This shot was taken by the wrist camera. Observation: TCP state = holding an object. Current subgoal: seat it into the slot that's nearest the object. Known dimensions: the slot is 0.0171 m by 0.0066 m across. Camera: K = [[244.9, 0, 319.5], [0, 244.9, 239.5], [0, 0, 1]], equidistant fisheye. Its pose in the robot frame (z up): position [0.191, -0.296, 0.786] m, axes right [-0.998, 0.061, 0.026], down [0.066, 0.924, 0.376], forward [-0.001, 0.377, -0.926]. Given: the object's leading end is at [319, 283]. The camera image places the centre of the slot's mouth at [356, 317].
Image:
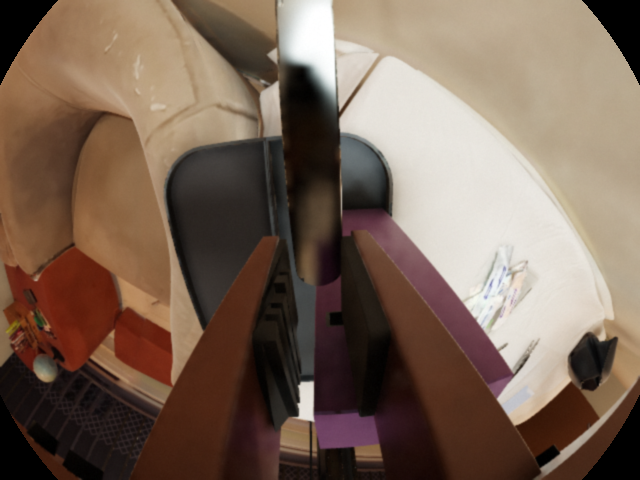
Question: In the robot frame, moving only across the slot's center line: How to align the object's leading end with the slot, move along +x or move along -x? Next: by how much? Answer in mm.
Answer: -x, 10.7 mm
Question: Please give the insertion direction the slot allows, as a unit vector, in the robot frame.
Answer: [0.00, 1.00, 0.00]
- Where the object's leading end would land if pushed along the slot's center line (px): [322, 319]
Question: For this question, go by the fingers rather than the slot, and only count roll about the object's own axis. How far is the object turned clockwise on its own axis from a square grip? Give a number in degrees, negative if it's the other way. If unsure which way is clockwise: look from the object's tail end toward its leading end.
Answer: 0
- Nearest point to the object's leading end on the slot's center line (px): [356, 280]
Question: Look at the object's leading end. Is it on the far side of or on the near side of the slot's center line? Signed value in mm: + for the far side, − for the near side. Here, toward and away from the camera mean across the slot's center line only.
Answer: -0.7
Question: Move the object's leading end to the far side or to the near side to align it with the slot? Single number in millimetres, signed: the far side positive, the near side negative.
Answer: 0.7
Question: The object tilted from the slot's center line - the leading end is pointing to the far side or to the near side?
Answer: Far side
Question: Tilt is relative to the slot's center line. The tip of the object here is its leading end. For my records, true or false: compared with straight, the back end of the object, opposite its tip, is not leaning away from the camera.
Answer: True
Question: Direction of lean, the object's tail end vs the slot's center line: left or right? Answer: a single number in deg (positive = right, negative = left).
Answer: 2
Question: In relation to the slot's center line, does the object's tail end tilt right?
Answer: Yes
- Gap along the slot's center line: 13.9 mm
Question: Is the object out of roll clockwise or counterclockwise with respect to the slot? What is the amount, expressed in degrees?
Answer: Counterclockwise, 2 degrees
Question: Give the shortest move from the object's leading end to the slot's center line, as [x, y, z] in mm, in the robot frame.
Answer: [-10.7, 0.0, 0.1]
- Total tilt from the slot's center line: 12 degrees
